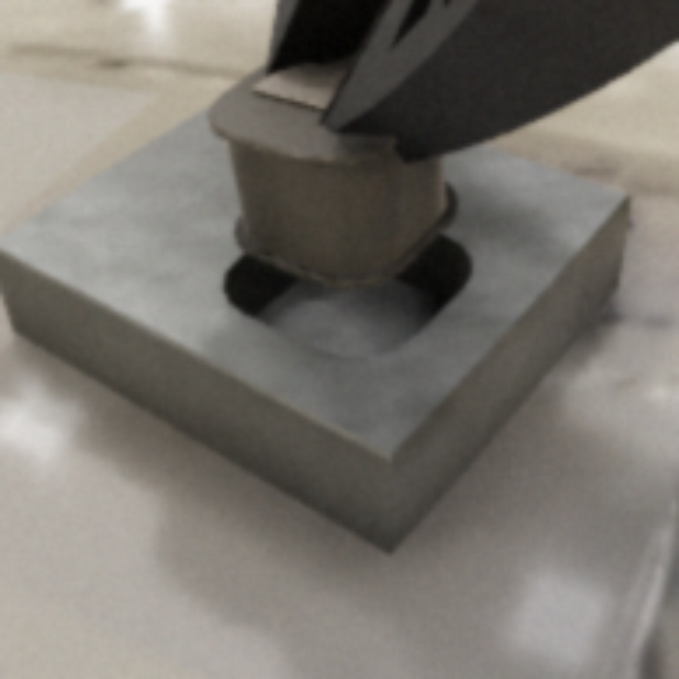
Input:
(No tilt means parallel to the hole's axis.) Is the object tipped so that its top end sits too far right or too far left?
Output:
left
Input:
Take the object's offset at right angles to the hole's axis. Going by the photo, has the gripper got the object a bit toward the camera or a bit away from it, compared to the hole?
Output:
A bit toward the camera, 1.5 mm.
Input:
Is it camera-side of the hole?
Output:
Yes.
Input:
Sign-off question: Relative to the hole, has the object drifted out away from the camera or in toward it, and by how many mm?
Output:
In toward the camera, 1.5 mm
